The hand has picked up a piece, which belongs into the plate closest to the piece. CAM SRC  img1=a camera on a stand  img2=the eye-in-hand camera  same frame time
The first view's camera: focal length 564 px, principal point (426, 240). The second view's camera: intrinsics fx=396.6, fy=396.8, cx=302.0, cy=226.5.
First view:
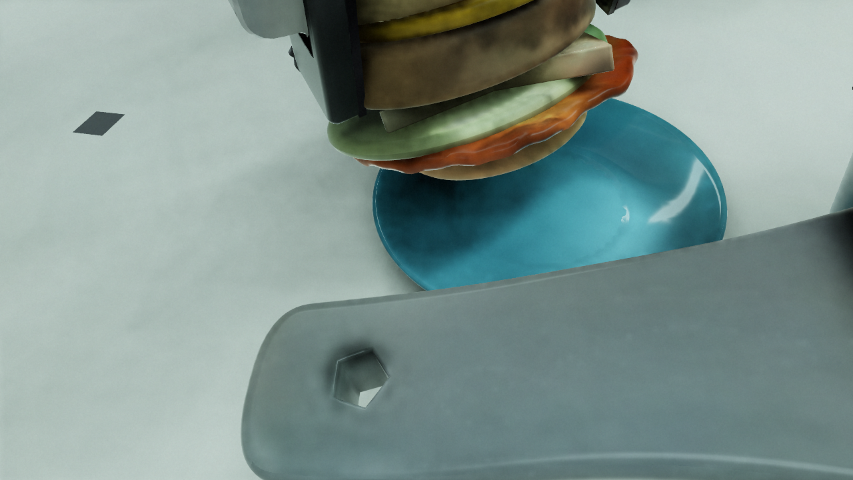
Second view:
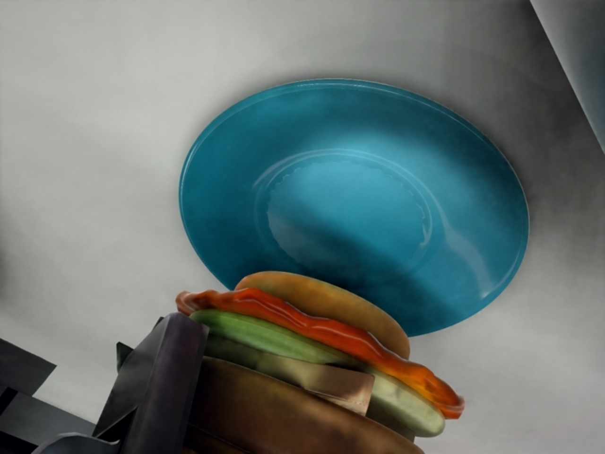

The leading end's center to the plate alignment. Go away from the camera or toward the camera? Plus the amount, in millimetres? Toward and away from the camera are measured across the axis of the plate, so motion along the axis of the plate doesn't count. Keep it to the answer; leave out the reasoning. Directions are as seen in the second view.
Toward, 13 mm
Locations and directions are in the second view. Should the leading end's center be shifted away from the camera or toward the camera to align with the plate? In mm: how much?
Toward, 13 mm
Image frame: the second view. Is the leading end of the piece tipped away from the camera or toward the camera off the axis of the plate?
Toward
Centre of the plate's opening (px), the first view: (538, 183)
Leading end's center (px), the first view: (495, 135)
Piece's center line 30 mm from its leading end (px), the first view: (468, 30)
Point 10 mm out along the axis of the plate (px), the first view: (540, 156)
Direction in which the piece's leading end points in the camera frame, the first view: [0.29, 0.79, 0.54]
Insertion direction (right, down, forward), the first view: [0.09, 0.68, 0.73]
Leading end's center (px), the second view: (323, 312)
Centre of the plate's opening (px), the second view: (339, 247)
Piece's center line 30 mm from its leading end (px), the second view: (285, 418)
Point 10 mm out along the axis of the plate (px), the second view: (333, 273)
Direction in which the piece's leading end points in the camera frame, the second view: [0.35, -0.81, 0.48]
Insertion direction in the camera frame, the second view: [0.22, -0.67, 0.71]
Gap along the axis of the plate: 14 mm
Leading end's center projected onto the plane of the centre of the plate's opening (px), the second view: (331, 275)
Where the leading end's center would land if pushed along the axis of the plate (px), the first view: (495, 174)
